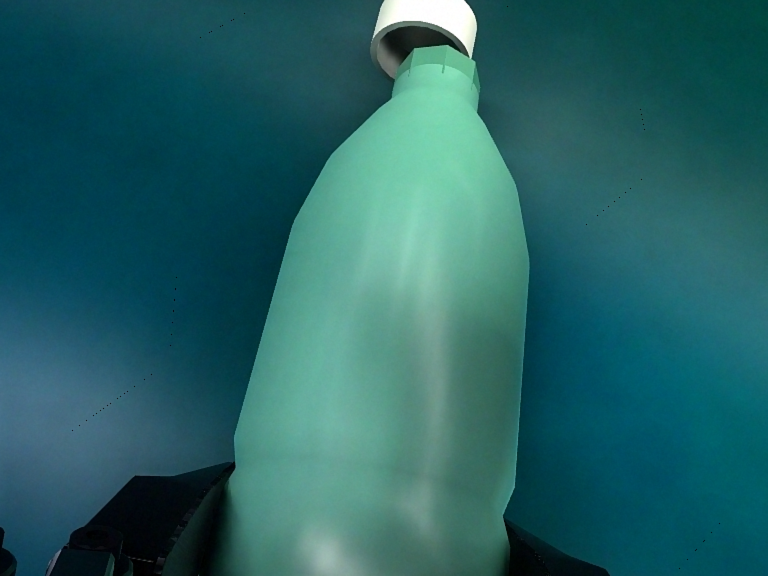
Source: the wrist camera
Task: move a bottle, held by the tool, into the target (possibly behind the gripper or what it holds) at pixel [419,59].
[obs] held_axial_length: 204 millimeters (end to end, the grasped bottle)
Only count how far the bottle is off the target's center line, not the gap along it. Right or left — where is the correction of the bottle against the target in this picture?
Left

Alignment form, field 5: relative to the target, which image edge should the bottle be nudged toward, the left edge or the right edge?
Left edge

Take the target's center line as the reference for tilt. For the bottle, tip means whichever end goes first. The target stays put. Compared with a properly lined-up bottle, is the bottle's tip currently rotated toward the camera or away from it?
The tip is rotated 7° away from the camera.

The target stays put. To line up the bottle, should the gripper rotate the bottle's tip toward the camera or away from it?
Rotate the tip 7° toward the camera.

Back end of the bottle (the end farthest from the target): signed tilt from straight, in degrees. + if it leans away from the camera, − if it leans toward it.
-7°
